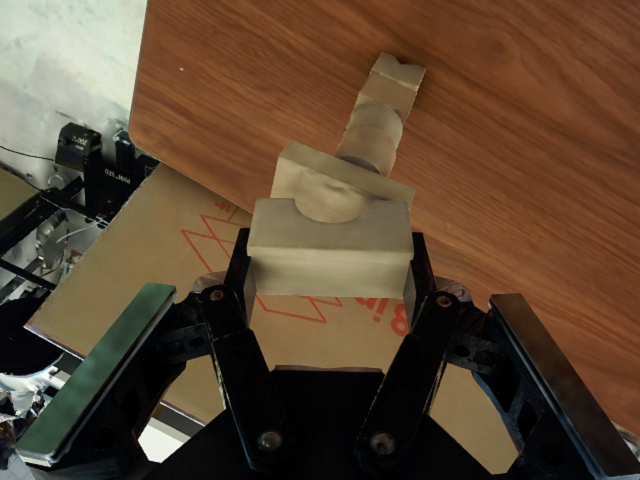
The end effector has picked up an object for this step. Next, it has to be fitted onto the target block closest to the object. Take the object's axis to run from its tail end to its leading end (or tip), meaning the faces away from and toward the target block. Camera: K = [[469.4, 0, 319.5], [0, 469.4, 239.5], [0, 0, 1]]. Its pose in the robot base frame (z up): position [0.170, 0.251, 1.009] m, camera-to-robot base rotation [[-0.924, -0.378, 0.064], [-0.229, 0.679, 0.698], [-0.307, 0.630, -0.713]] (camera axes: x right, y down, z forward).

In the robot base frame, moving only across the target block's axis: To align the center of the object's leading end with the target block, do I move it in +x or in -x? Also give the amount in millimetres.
1.7 mm +x

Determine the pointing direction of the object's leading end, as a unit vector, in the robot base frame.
[0.28, -0.02, -0.96]

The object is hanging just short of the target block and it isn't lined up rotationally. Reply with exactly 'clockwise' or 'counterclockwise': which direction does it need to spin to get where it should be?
clockwise

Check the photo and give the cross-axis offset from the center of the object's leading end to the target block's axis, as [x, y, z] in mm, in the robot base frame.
[1.7, 0.3, 0.0]

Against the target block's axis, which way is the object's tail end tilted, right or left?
Right

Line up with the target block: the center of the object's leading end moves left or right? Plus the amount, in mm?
1.6 mm left
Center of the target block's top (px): [335, 206]
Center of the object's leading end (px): [331, 223]
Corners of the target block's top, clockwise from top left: [277, 155], [411, 208], [388, 254], [267, 205]
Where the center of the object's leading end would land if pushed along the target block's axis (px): [338, 207]
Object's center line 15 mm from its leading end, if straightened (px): [320, 245]
